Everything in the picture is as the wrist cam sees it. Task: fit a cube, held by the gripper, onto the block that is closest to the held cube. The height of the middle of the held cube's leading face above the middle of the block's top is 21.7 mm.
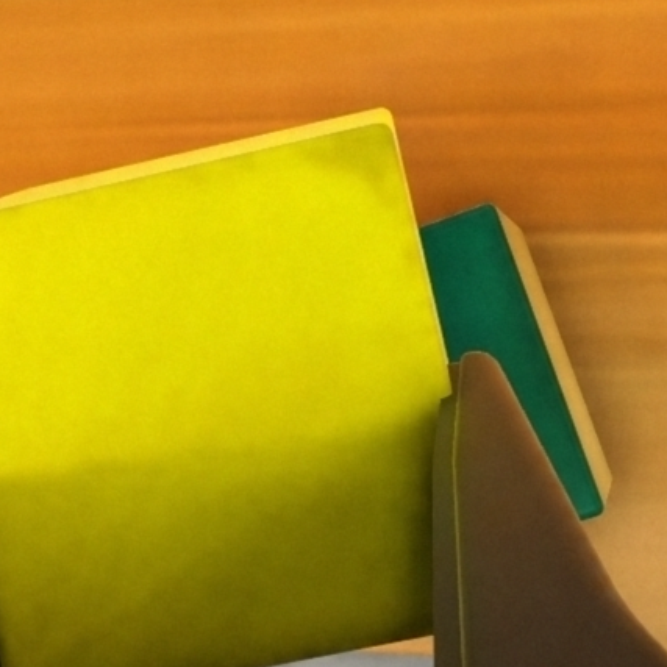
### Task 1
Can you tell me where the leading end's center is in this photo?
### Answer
x=245, y=333

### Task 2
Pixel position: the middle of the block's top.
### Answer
x=394, y=404

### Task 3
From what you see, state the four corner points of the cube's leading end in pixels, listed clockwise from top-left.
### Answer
x=20, y=190, x=389, y=105, x=474, y=478, x=107, y=552

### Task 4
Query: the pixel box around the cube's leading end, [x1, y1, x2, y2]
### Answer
[20, 105, 474, 552]

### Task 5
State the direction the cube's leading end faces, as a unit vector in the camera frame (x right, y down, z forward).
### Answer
[0.08, -0.06, 0.99]

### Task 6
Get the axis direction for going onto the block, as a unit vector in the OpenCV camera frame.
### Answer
[0.26, 0.13, 0.96]

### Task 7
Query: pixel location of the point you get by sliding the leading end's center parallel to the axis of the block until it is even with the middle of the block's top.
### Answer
x=310, y=333

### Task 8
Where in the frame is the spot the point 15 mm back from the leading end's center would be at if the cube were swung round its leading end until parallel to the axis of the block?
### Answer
x=184, y=332

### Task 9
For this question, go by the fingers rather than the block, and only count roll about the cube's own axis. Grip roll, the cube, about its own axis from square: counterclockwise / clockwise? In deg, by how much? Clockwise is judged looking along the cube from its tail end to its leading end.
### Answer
1° counterclockwise

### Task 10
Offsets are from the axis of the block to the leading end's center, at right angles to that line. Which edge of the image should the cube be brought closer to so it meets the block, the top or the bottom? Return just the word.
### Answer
bottom

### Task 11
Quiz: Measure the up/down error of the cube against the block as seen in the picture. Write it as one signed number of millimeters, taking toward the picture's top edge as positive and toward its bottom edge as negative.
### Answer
+6.3 mm

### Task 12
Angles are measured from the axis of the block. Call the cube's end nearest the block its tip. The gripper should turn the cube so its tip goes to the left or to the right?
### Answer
So the tip goes to the right.

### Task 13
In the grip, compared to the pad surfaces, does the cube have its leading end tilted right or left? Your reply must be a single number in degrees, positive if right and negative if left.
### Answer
-5

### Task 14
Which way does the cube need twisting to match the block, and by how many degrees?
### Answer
Counterclockwise, 7°

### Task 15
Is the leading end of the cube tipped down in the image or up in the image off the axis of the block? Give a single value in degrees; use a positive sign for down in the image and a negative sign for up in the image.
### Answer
-11

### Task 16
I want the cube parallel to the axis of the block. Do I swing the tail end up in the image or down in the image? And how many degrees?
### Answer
11° up

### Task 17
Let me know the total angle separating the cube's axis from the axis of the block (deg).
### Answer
15
